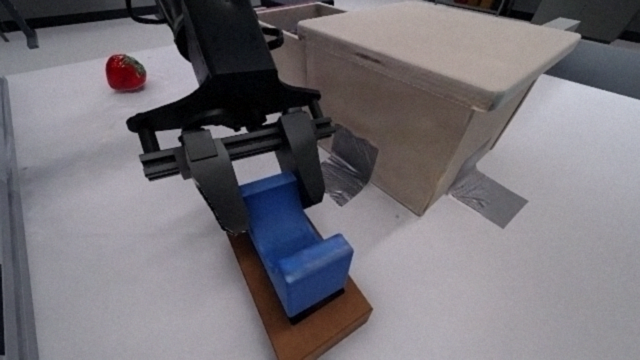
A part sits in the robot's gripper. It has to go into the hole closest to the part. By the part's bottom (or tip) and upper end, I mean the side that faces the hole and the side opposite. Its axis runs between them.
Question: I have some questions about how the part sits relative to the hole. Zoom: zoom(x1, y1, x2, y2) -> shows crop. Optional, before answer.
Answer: zoom(180, 120, 420, 360)
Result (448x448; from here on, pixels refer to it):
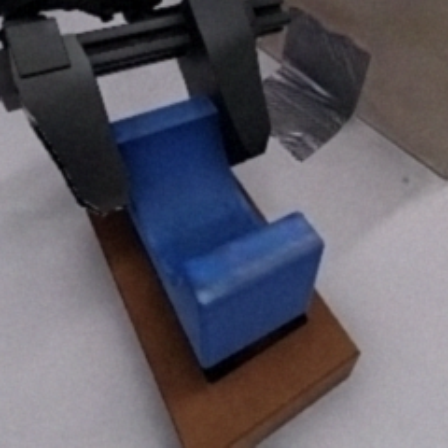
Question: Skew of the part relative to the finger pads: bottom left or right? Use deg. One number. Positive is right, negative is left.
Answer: 0.4
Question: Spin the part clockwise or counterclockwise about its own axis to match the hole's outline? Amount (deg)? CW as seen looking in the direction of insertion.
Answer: 0.7° counterclockwise
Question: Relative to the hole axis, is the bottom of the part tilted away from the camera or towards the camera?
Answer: towards
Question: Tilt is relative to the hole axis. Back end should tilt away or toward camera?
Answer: toward
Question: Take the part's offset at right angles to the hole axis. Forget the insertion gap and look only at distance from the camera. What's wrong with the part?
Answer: Too close to the camera.
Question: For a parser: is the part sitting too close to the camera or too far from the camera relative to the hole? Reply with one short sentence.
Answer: It is too close to the camera.
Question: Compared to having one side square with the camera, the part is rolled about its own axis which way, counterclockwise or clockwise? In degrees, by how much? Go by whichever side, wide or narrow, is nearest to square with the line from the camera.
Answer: 24.6° counterclockwise
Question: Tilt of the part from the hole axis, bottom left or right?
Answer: left
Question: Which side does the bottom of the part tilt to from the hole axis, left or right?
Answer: left
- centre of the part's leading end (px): [204, 246]
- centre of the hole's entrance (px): [208, 258]
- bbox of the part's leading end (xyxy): [118, 160, 310, 373]
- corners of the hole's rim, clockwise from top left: [123, 206], [208, 168], [309, 320], [209, 386]
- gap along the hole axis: 11.7 mm
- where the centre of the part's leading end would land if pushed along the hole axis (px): [207, 266]
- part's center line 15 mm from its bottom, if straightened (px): [201, 216]
